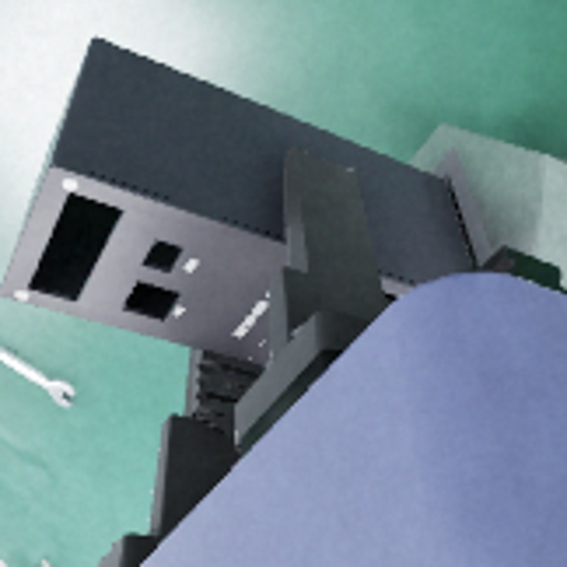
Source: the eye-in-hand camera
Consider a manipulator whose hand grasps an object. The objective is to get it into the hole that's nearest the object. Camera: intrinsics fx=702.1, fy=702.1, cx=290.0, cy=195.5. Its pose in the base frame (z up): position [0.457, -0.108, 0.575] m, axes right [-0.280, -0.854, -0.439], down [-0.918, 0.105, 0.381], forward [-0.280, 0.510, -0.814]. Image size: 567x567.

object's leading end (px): [419, 288]
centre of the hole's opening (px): [417, 283]
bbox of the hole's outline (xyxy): [363, 171, 492, 402]
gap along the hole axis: 0.4 mm
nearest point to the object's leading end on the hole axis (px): [416, 283]
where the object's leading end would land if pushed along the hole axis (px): [421, 289]

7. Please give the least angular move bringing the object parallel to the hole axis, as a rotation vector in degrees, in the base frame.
[0, 0, 0]

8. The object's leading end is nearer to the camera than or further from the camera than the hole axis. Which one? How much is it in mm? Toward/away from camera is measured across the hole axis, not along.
nearer, 2.4 mm

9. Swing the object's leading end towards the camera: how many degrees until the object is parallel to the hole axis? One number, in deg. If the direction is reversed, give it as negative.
-0.1

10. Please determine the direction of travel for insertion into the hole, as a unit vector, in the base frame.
[-0.64, -0.54, -0.54]

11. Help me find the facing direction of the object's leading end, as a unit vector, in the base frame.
[-0.64, -0.54, -0.54]

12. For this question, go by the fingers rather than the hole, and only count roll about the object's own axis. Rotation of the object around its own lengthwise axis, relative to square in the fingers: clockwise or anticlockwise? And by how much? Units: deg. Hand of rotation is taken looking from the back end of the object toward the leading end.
clockwise, 0.5°
